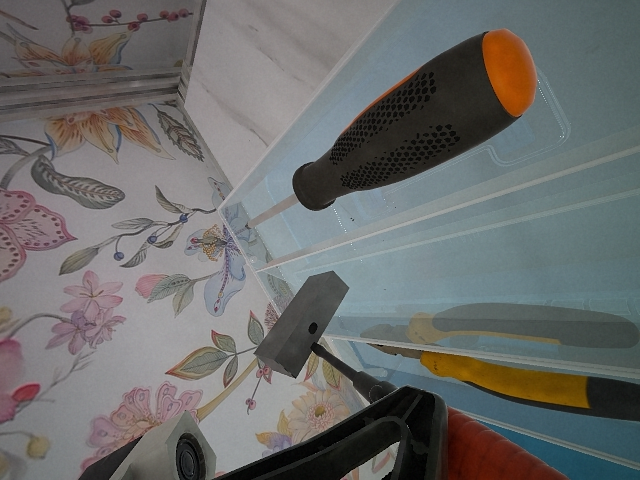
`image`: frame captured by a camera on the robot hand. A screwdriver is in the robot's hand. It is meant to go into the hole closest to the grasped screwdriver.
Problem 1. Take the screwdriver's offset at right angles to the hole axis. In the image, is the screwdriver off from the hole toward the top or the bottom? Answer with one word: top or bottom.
bottom
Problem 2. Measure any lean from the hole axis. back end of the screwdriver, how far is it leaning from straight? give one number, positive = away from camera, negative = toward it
-6.1°
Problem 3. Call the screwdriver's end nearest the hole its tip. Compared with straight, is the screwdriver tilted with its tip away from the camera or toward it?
It's tilted with its tip away from the camera.
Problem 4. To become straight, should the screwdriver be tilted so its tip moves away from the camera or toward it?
It should be tilted so its tip moves toward the camera.
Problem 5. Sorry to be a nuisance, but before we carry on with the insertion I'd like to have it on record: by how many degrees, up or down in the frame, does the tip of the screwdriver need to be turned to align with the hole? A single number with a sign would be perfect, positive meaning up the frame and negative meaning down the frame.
-12.3°
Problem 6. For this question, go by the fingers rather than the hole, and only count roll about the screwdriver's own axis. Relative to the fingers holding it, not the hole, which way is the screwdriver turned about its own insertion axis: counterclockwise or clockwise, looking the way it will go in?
Counterclockwise
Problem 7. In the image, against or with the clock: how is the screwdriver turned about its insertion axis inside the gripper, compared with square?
against the clock
